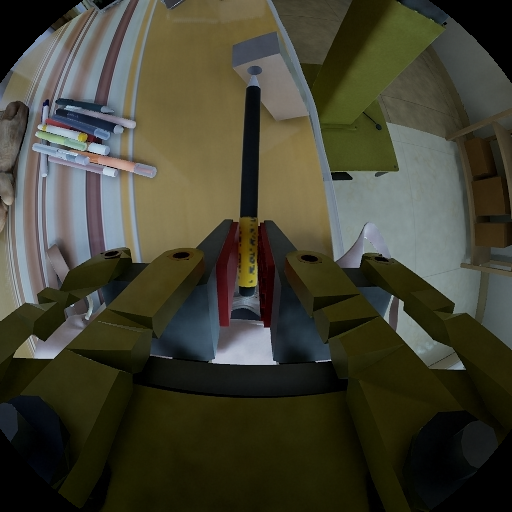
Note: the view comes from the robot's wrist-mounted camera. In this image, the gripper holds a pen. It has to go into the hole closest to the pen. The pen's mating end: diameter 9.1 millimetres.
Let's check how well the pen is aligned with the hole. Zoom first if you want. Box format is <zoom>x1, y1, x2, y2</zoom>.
<zoom>200, 20, 300, 120</zoom>
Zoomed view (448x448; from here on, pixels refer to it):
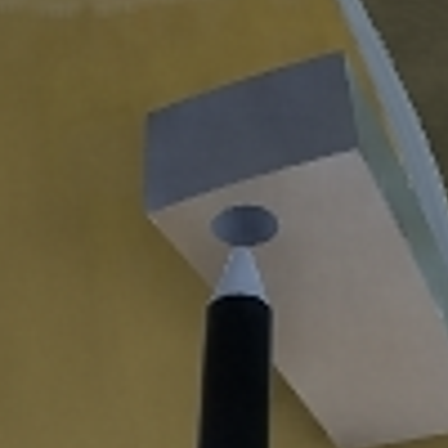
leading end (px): (242, 247)
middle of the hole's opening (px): (245, 226)
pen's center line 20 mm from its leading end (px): (237, 347)
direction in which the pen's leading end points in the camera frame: [0.03, -1.00, -0.09]
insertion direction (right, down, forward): [-0.04, -0.99, -0.09]
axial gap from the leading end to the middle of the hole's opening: 7.8 mm
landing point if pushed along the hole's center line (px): (239, 212)
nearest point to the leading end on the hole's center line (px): (247, 260)
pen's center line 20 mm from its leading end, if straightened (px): (247, 347)
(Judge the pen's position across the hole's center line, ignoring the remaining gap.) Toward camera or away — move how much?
3.2 mm away from the camera.
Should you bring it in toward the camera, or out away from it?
Out away from it
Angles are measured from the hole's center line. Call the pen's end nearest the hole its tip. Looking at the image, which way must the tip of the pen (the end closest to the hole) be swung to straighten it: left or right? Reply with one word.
left
